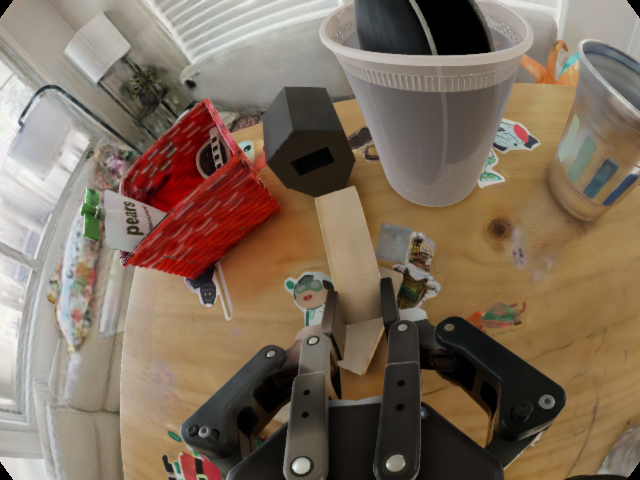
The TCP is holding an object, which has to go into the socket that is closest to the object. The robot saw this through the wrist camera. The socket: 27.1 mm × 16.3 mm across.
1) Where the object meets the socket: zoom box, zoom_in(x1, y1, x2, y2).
zoom_in(190, 90, 450, 350)
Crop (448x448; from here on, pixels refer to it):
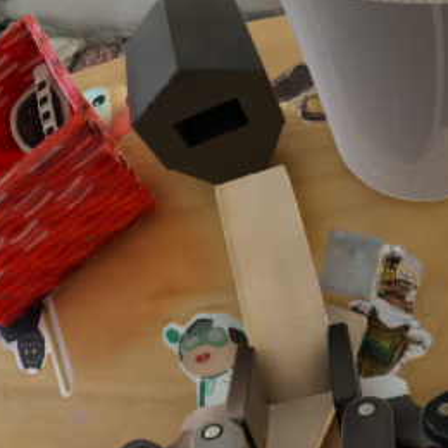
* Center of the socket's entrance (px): x=211, y=123
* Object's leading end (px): x=252, y=182
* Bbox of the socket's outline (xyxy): [171, 97, 249, 148]
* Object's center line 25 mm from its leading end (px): x=269, y=248
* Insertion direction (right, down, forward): [-0.19, -0.87, 0.46]
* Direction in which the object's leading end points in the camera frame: [-0.20, -0.94, 0.28]
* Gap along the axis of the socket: 31.6 mm
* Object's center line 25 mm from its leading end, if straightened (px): x=269, y=242
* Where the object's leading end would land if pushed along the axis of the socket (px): x=234, y=121

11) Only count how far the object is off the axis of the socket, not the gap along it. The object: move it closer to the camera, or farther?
Closer

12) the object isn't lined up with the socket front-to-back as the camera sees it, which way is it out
back, away from the camera

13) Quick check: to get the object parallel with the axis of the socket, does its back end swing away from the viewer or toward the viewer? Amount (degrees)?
11.5° toward

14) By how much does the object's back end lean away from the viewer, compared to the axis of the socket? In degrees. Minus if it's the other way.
11.5

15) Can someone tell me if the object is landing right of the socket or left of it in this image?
It's landing right of it.

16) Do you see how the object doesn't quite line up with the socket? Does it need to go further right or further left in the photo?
It needs to go further left.

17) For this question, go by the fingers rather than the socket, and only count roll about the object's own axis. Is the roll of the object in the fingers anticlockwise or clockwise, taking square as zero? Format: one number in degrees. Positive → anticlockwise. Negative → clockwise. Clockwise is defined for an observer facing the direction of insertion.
1.0
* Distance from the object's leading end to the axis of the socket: 9.2 mm
